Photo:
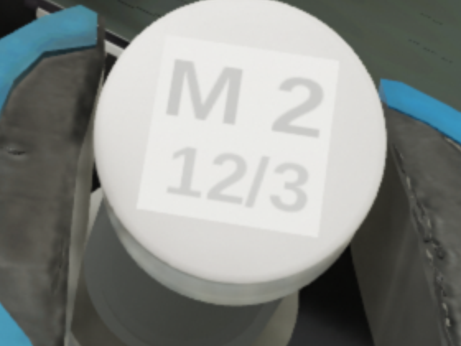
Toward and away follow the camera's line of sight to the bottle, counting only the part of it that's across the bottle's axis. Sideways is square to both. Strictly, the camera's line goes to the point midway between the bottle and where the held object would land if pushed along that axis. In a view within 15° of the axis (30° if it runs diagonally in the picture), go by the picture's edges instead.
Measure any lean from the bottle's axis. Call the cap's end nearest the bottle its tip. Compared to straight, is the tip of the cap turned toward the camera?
No

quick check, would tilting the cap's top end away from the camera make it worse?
no

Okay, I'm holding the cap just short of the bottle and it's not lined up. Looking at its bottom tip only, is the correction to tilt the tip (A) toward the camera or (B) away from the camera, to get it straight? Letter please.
A

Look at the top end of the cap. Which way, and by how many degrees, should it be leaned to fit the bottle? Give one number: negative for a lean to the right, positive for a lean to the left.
-3°

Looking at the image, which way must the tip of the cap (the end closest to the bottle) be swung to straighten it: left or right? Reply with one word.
left
